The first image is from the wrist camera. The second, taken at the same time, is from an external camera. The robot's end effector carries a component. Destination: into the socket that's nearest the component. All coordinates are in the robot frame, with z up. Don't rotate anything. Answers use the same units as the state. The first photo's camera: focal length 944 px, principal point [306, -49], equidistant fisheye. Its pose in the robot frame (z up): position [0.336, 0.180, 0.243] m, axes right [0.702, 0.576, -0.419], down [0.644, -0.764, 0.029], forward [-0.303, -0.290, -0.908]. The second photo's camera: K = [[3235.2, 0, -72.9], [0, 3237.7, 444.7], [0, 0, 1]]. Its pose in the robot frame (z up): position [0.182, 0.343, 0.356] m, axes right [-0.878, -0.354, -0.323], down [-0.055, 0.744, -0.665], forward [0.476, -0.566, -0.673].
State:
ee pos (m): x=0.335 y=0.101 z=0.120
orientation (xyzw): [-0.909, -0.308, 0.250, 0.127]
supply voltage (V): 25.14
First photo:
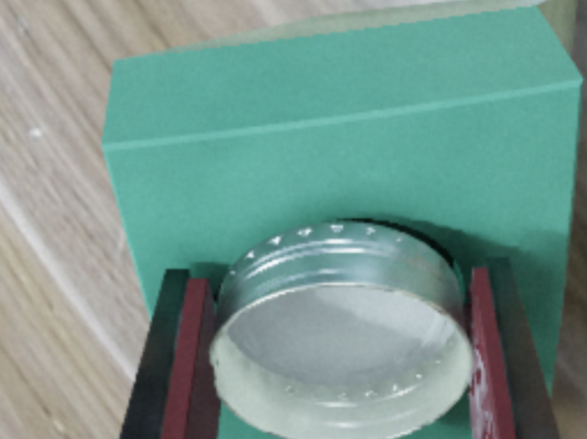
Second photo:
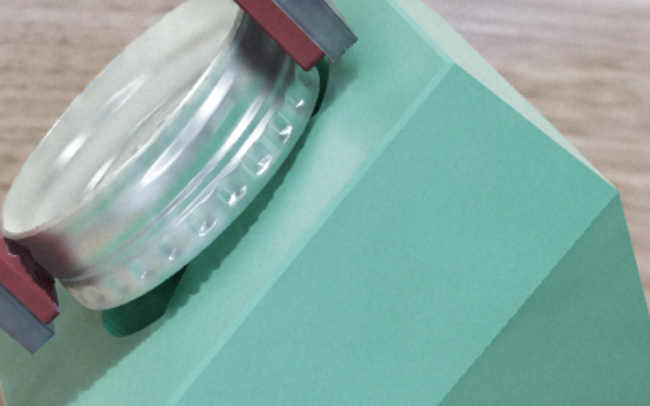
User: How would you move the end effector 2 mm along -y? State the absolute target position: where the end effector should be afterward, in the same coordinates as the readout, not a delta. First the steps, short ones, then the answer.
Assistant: Now at x=0.335 y=0.101 z=0.120
Move by x=0.000 y=-0.002 z=0.000
x: 0.335 + 0.000 = 0.335
y: 0.101 - 0.002 = 0.099
z: 0.120 + 0.000 = 0.120
=> x=0.335 y=0.099 z=0.120
